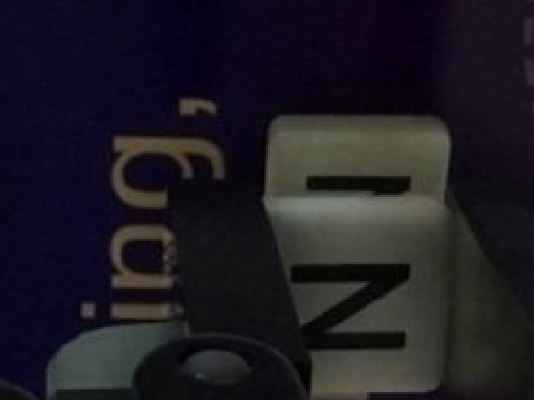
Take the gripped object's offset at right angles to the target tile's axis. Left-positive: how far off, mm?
2.9 mm
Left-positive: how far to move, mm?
-2.9 mm
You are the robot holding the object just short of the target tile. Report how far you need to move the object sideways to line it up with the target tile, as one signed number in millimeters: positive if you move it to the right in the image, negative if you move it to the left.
+2.9 mm
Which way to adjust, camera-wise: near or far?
Far.
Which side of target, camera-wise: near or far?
Near.
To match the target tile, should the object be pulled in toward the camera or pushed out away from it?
Pushed out
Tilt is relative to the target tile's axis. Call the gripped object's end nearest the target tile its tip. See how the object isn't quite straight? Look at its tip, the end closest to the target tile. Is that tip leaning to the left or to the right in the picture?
Left
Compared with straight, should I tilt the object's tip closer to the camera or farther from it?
Closer to the camera.
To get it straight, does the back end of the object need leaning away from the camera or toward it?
Away from the camera
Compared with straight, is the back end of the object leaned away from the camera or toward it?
Toward the camera
